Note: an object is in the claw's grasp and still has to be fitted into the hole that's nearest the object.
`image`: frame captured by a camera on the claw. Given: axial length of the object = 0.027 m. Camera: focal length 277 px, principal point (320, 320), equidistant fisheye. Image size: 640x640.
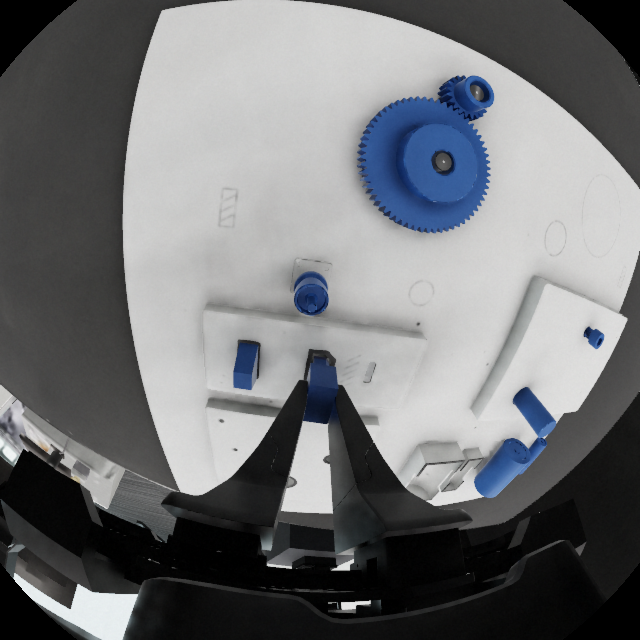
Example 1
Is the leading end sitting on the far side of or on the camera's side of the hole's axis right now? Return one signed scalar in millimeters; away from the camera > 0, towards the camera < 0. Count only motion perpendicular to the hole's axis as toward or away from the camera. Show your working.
Leading end at (318, 370), hole at (319, 368)
Gap along the axis ≈ 3.6 mm
Pushed straight in, it lands at (318, 366)
Its miss has a component of 2.4 px towards the camera
Scale that way ≈ 1.54 px/mm
Offset = 2.4 / 1.54 = 1.6 mm
Final answer: -1.6
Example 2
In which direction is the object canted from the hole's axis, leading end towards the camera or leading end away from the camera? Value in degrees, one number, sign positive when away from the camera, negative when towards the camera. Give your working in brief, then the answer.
Leading end at (318, 370)
20 mm back along its center line: (318, 395)
If it were straight, that would be at (320, 397)
The difference has a component of 1.7 px towards the camera
At about 1.63 px/mm, that's 1.7 / 1.63 = 1.0 mm
Its tail end leans asin(1.0 / 20) = 3° that way, so its leading end points away from the camera
Final answer: 3
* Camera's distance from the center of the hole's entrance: 14.5 cm
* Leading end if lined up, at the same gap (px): (319, 373)
